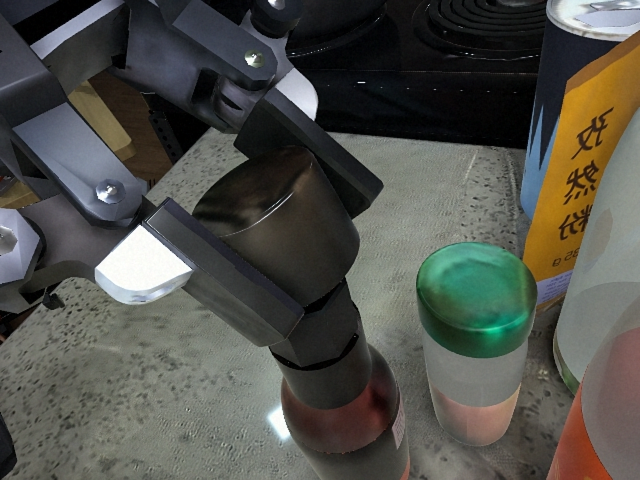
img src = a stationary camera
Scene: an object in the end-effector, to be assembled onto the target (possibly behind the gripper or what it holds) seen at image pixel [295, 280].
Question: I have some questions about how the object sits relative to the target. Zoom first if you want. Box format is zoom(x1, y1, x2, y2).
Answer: zoom(200, 150, 430, 380)
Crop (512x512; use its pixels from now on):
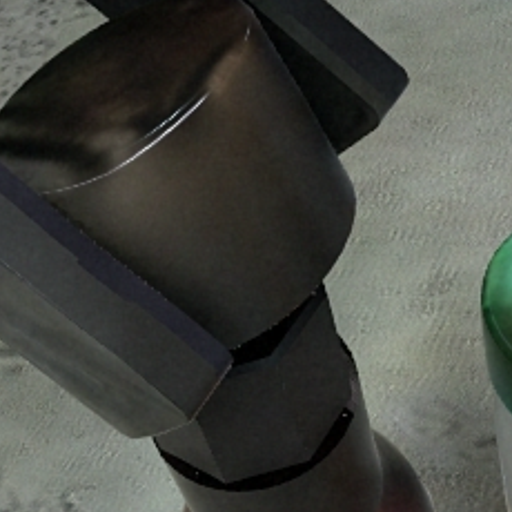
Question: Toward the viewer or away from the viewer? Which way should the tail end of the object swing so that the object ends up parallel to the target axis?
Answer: Toward
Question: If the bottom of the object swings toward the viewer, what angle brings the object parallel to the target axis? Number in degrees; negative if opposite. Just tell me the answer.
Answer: -12.8
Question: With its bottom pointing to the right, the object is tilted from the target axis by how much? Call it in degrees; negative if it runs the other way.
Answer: +12.8
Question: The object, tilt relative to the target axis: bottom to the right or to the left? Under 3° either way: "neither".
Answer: Right
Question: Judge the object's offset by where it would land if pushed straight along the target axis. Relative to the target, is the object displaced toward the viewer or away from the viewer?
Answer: Toward the viewer
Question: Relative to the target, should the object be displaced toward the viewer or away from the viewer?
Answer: Away from the viewer
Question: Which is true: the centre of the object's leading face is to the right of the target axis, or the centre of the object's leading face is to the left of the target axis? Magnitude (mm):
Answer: 3.0 mm right
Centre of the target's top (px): (212,291)
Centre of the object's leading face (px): (223,250)
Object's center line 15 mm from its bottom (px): (157,156)
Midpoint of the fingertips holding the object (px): (276,264)
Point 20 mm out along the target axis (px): (169,178)
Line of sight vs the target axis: 41.3°
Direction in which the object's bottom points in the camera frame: [0.46, 0.71, 0.53]
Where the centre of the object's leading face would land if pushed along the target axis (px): (239,296)
